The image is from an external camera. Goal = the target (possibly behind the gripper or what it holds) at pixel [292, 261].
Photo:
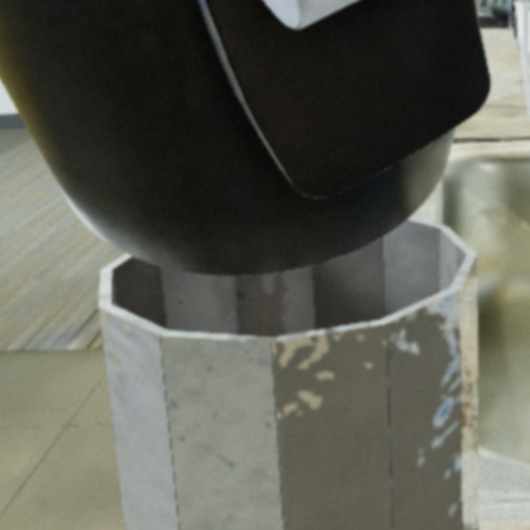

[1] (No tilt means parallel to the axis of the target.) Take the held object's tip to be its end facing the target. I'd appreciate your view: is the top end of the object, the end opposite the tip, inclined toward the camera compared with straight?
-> Yes
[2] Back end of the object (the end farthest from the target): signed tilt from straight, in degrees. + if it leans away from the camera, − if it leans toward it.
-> -28°
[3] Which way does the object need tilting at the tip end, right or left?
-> Left
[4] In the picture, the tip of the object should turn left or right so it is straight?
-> left
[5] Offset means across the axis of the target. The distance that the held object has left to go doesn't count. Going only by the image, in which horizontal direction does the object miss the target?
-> Leftward
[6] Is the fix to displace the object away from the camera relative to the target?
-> No
